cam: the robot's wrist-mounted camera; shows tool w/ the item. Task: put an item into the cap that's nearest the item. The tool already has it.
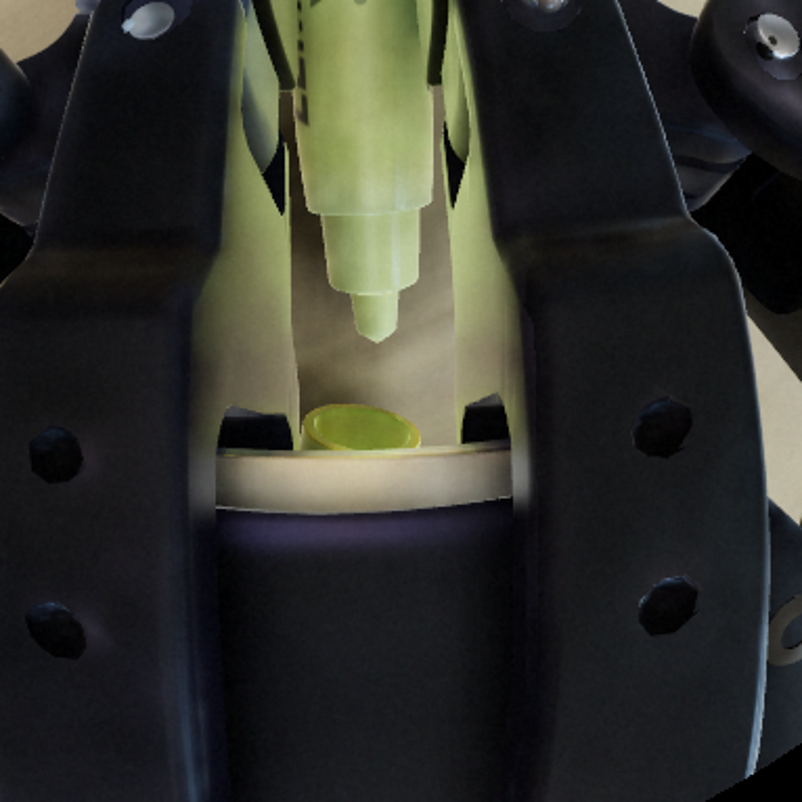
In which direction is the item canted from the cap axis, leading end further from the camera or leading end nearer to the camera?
further
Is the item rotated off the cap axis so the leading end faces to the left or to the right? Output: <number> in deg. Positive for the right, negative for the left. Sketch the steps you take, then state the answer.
Leading end at [377, 342]
30 mm back along its center line: [364, 121]
If it were straight, that would be at [411, 122]
The difference has a component of 46.3 px to the left
At about 7.73 px/mm, that's 46.3 / 7.73 = 6.0 mm
Its tail end leans asin(6.0 / 30) = 12° that way, so its leading end points to the right
Answer: 12
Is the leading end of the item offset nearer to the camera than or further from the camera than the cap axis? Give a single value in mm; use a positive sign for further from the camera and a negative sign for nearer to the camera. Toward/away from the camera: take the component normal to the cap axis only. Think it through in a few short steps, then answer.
Leading end at [377, 342], cap at [362, 428]
Gap along the axis ≈ 11.7 mm
Pushed straight in, it lands at [363, 418]
Its miss has a component of 10.1 px further from the camera
Scale that way ≈ 3.14 px/mm
Offset = 10.1 / 3.14 = 3.2 mm
Answer: 3.2
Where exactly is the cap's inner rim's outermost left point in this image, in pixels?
[314, 419]
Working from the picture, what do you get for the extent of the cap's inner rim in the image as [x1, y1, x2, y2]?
[314, 407, 410, 451]
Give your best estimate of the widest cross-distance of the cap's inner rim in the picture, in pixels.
97 px
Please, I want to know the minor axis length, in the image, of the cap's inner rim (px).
42 px
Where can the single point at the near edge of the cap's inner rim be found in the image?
[358, 450]
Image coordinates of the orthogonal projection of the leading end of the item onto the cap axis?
[377, 350]
